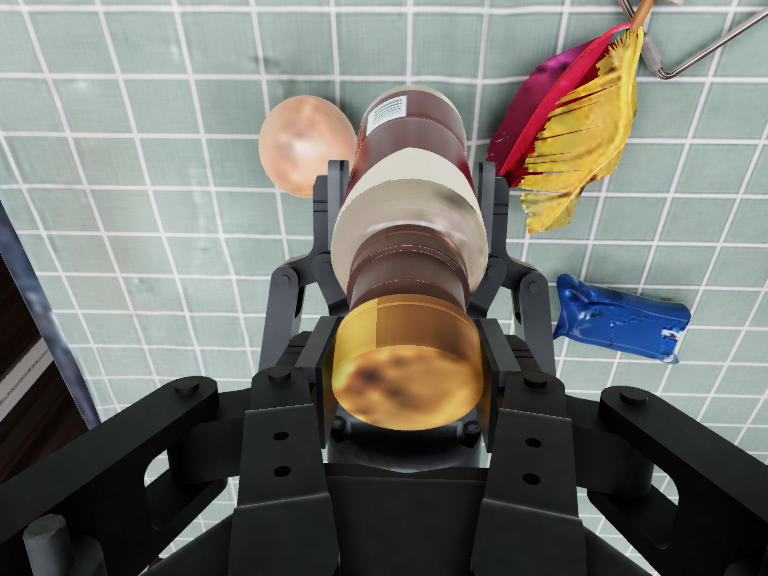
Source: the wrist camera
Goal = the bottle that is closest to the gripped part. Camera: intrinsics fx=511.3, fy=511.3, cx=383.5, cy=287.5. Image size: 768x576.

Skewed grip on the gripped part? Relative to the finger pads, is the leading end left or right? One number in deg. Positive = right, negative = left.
0

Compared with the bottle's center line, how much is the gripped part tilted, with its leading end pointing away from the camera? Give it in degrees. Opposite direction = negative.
-10

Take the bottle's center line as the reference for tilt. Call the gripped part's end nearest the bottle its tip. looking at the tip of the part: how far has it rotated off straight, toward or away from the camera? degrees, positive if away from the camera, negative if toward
-10°

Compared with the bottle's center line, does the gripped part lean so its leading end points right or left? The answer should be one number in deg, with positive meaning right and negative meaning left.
0

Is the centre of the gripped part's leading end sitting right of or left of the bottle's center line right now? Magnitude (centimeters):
Right, 0.01 cm
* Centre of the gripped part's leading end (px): (407, 343)
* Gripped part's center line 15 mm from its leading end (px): (407, 388)
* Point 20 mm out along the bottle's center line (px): (406, 378)
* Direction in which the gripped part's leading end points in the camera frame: [0.04, -0.70, 0.71]
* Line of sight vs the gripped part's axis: 50°
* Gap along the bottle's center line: 0.61 cm
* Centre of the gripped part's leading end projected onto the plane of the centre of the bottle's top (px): (407, 329)
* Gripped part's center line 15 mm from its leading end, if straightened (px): (407, 382)
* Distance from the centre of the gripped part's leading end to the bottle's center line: 0.04 cm
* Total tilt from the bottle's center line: 10°
